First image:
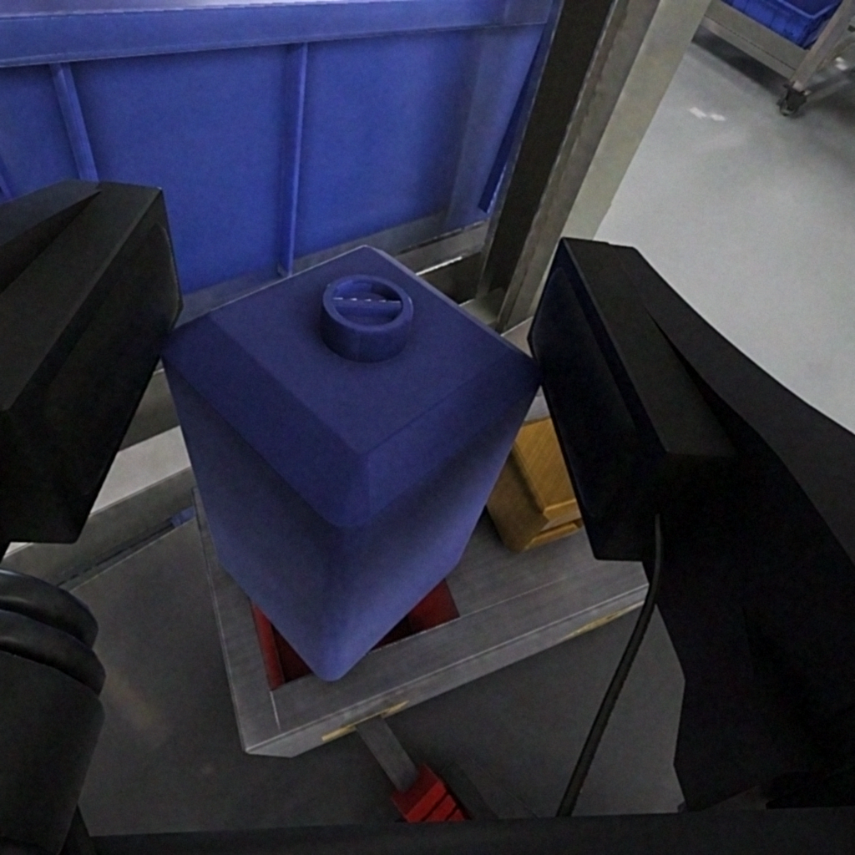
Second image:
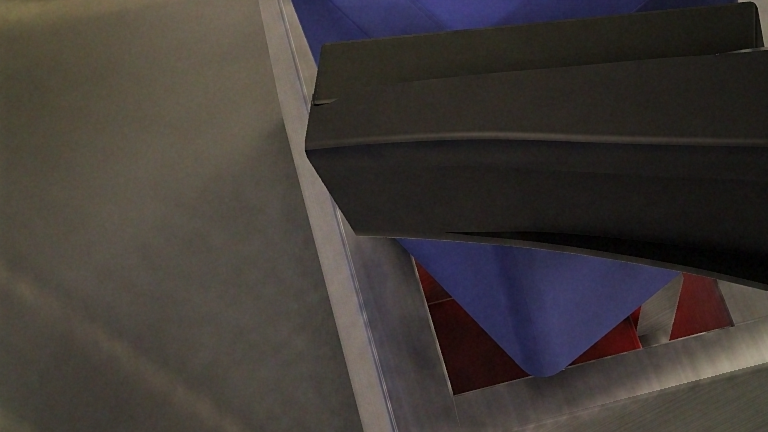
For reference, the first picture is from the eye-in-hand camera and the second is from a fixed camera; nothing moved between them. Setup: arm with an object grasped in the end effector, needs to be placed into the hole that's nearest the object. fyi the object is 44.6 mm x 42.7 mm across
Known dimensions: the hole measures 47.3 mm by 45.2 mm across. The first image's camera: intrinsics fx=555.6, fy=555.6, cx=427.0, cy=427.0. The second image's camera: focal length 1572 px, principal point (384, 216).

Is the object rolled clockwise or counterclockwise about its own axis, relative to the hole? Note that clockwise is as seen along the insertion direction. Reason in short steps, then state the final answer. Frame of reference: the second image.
Across its leading end, its midline runs from (447, 293) to (651, 131)
Matched to the hole, that would run from (422, 251) to (681, 170)
So it's rolled about 24° counterclockwise
Final answer: Counterclockwise

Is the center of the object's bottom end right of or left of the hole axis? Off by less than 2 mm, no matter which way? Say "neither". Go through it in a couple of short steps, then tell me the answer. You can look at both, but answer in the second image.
Leading end at (551, 211), hole at (549, 231)
Gap along the axis ≈ 7.2 mm
Pushed straight in, it lands at (549, 233)
Its miss has a component of 0.6 px right
Scale that way ≈ 6.2 px/mm
Offset = 0.6 / 6.2 = 0.1 mm
Final answer: neither

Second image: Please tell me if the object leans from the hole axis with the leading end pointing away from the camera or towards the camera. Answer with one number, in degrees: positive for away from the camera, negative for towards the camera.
-1

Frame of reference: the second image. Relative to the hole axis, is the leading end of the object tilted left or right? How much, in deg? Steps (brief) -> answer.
Leading end at (551, 211)
50 mm back along its center line: (511, 14)
If it were straight, that would be at (564, 21)
The difference has a component of 54.0 px left
At about 7.65 px/mm, that's 54.0 / 7.65 = 7.1 mm
Its top leans asin(7.1 / 50) = 8° that way, so its leading end points right
Final answer: 8° right
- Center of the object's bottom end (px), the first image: (341, 555)
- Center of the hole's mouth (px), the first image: (342, 563)
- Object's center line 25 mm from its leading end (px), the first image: (347, 502)
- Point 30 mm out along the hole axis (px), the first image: (344, 520)
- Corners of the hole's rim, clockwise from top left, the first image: (229, 511), (399, 464), (459, 617), (270, 690)
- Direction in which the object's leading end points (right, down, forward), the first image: [-0.16, 0.62, 0.76]
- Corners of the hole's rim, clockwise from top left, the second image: (379, 144), (636, 83), (733, 325), (452, 395)
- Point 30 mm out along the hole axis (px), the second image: (556, 131)
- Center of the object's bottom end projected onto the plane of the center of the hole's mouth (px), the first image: (341, 564)
